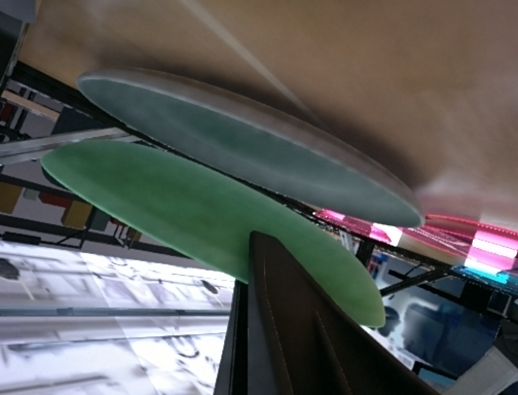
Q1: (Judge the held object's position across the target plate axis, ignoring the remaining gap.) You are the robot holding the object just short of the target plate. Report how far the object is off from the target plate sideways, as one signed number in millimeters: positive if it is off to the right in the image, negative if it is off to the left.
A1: +2.0 mm
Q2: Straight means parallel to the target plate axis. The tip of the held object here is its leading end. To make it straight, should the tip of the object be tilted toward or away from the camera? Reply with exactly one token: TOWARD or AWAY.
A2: TOWARD
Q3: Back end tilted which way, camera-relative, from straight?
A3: Toward the camera.
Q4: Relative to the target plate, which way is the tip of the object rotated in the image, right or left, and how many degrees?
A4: Right, 5 degrees
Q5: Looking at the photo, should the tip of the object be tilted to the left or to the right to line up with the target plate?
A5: To the left.
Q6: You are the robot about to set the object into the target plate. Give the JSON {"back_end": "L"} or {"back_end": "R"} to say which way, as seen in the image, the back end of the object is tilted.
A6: {"back_end": "L"}
